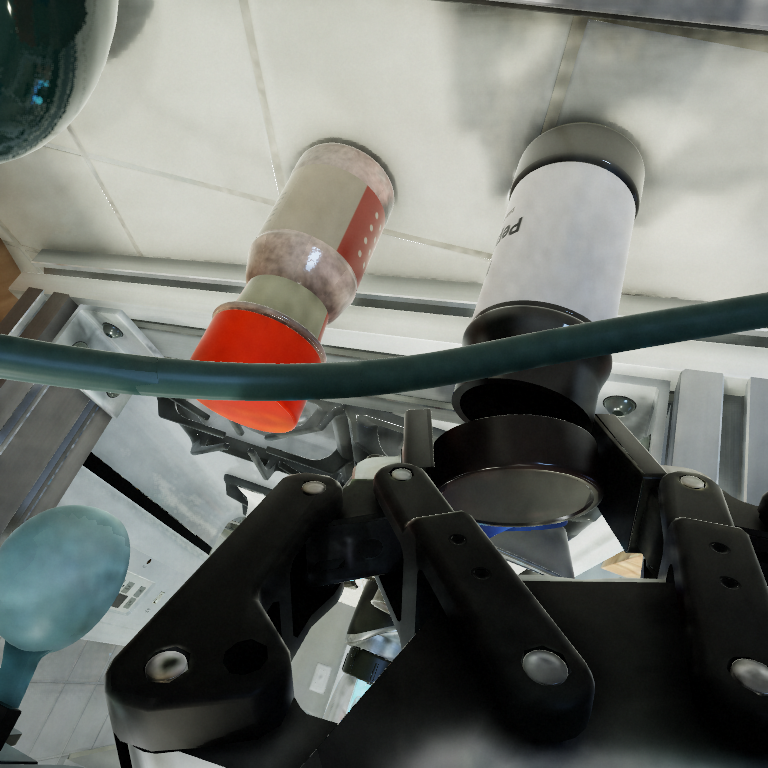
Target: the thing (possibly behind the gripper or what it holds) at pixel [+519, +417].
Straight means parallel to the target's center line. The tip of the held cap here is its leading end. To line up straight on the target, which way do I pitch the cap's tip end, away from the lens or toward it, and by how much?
Toward the lens, 3°
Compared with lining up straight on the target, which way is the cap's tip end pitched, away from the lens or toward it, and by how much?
Away from the lens, 3°
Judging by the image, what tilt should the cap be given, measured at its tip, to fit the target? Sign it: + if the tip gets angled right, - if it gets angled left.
15°
